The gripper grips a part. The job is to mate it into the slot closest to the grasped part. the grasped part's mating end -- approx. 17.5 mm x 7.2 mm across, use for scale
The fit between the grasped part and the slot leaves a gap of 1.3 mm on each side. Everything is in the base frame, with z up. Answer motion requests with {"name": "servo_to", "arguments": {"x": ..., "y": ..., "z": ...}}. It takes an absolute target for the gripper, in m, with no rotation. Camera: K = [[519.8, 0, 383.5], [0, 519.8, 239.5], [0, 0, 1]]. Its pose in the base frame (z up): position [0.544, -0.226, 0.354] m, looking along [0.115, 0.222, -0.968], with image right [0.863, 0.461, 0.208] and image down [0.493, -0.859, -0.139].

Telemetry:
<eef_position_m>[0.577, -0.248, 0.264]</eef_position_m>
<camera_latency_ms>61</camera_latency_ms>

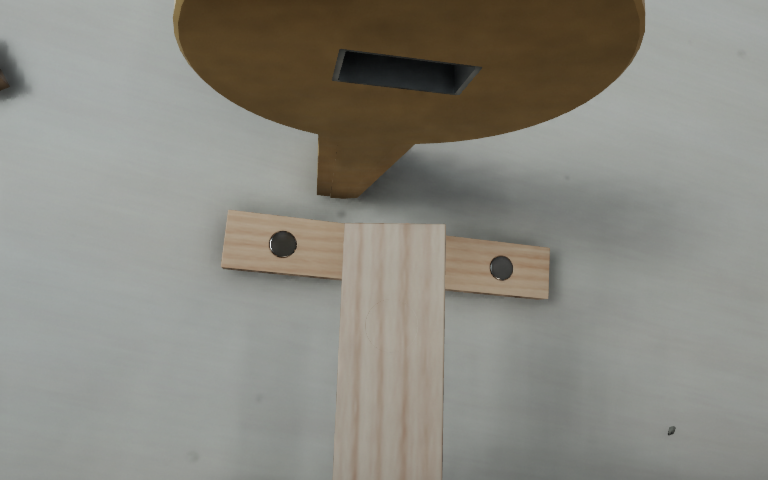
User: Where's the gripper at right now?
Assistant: [0.577, -0.248, 0.264]
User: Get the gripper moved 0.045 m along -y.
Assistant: {"name": "servo_to", "arguments": {"x": 0.577, "y": -0.293, "z": 0.264}}
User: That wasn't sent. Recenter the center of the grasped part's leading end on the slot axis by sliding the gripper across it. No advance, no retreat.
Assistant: {"name": "servo_to", "arguments": {"x": 0.575, "y": -0.249, "z": 0.277}}
